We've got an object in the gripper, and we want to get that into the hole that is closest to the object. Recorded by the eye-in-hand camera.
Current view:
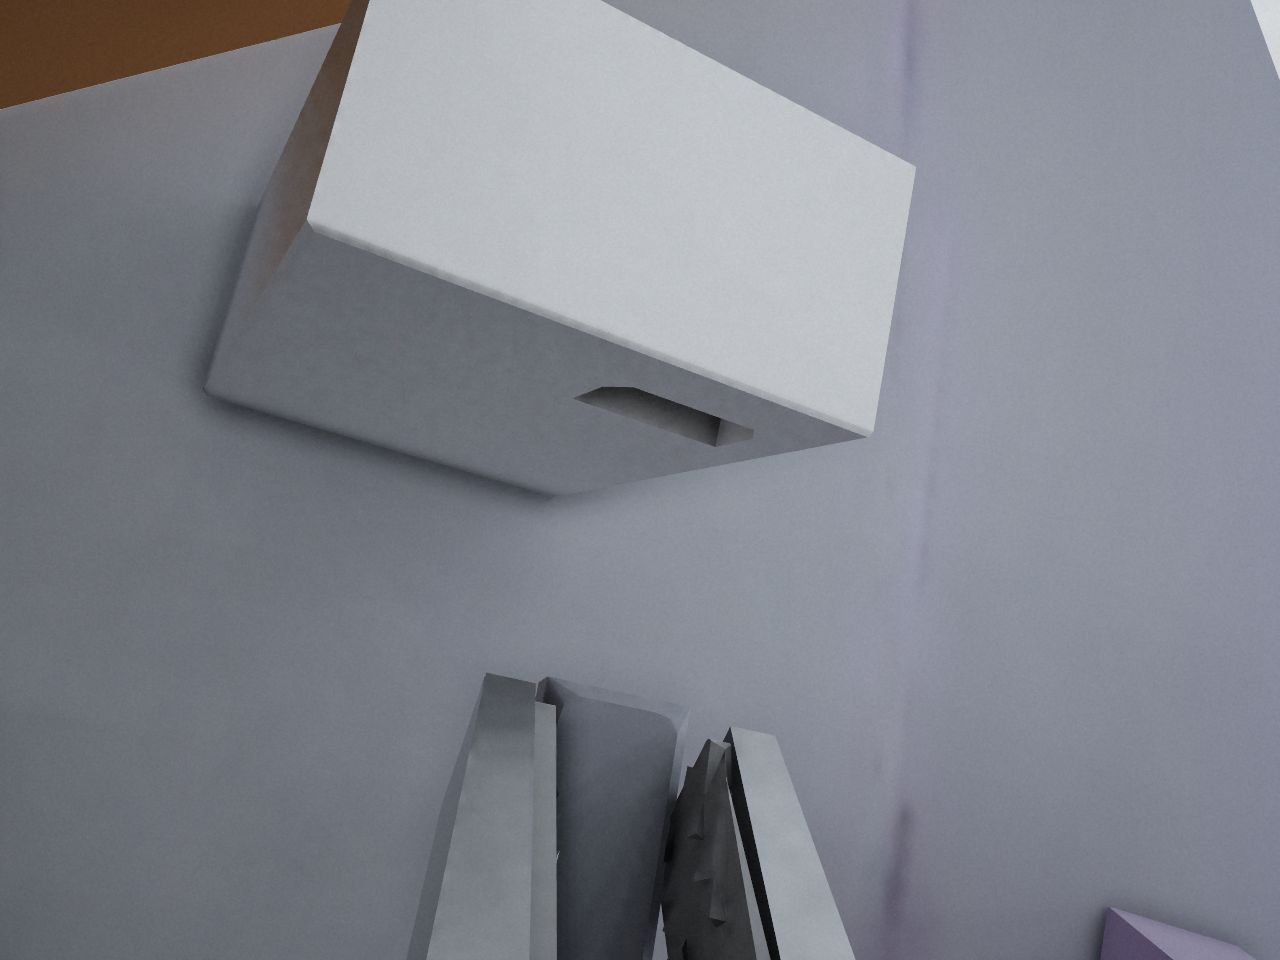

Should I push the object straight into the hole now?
Not yet. Tilt the object's back end 8° away from the viewer, pivoting on its leading end. Twist it 14° clockwise, as seen from its back end. Move the object 1.7 mm away from the viewer. Then push it straight in.
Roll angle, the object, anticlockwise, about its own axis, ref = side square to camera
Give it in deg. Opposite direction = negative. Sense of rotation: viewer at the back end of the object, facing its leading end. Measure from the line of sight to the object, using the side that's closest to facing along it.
-13
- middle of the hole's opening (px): [669, 416]
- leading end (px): [616, 693]
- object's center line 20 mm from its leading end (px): [576, 918]
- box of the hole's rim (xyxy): [576, 386, 753, 446]
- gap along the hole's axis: 28.2 mm
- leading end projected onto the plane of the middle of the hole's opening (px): [673, 412]
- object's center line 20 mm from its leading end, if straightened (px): [572, 912]
